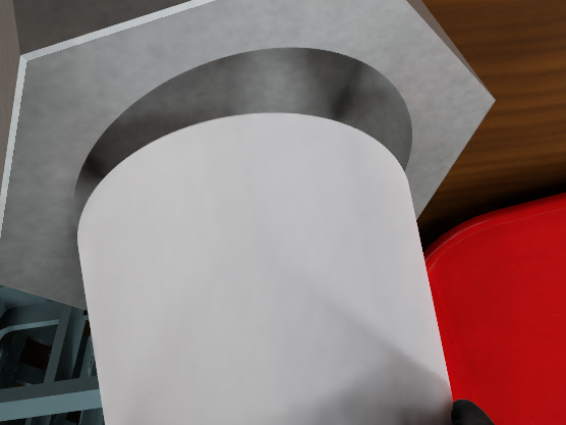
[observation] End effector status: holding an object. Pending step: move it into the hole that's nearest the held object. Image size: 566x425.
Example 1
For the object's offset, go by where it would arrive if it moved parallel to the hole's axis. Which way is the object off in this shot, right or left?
It's off to the left.

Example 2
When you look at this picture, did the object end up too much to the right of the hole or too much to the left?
left

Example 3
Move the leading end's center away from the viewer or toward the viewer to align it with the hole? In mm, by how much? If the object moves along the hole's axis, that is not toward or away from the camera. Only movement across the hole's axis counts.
toward, 6 mm

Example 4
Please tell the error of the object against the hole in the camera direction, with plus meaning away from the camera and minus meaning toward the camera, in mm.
+6 mm

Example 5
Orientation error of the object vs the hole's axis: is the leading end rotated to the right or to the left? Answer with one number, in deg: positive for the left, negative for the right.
-8.0

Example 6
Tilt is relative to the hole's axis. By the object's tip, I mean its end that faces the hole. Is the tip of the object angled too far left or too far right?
Too far right

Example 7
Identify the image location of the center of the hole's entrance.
(253, 188)

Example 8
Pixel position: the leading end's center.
(250, 230)

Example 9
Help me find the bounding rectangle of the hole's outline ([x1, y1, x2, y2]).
[74, 48, 412, 293]

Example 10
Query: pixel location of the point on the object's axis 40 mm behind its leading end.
(278, 390)

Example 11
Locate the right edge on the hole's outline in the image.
(412, 129)

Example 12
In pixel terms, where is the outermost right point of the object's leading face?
(408, 189)

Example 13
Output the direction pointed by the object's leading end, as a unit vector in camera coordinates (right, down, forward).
[-0.20, -0.75, 0.64]

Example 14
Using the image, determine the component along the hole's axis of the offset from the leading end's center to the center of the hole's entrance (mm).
6 mm

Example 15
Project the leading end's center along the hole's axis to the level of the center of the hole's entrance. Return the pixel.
(242, 210)

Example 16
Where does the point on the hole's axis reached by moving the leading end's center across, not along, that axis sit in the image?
(261, 208)

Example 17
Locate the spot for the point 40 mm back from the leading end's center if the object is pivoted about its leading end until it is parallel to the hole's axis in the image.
(305, 382)

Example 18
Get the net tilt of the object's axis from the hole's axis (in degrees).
8.1°
